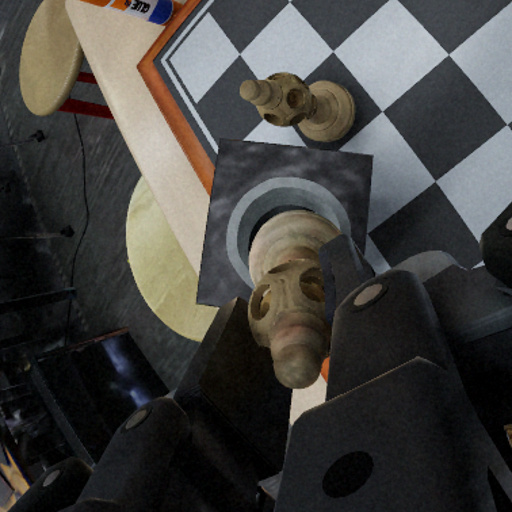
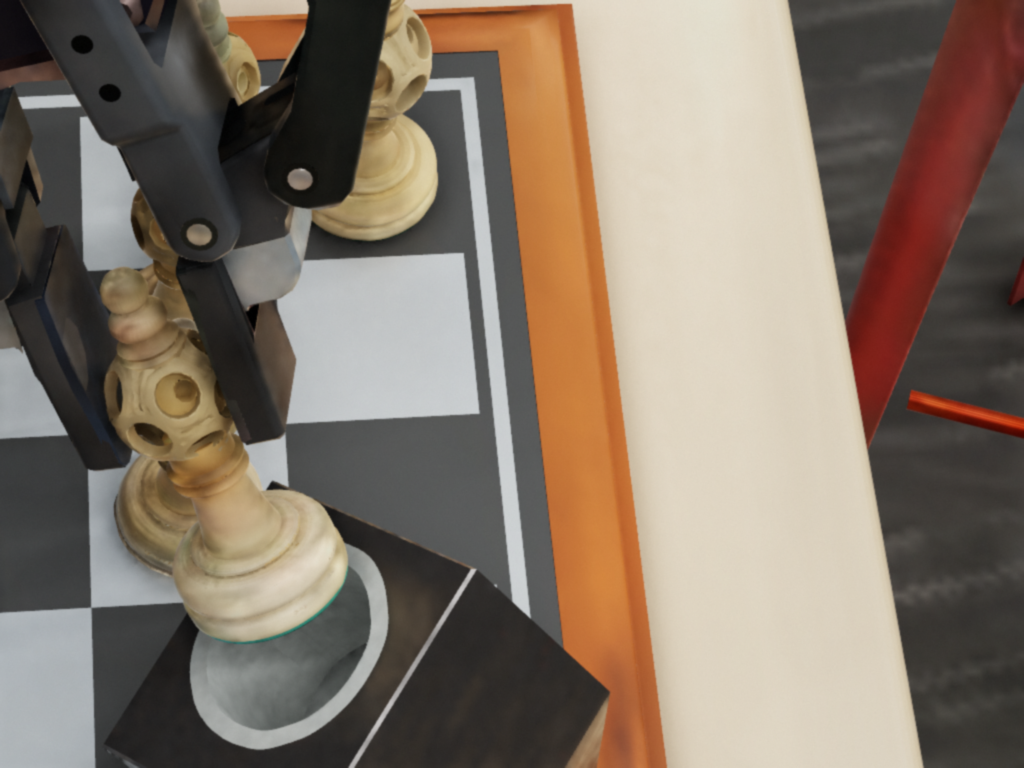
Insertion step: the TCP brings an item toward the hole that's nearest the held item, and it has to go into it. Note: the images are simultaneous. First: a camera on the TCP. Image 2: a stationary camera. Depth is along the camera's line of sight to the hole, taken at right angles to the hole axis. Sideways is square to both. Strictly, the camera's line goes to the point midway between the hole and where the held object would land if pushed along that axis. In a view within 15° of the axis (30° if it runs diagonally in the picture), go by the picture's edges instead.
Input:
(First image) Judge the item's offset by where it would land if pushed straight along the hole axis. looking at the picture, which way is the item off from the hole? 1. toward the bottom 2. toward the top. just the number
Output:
1

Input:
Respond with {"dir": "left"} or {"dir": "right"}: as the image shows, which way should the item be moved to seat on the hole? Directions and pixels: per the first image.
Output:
{"dir": "left"}

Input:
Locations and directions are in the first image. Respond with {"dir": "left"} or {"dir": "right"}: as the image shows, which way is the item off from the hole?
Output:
{"dir": "right"}

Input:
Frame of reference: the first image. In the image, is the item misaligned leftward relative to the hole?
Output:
No

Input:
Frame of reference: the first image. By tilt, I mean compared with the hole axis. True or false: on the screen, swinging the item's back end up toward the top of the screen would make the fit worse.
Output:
False
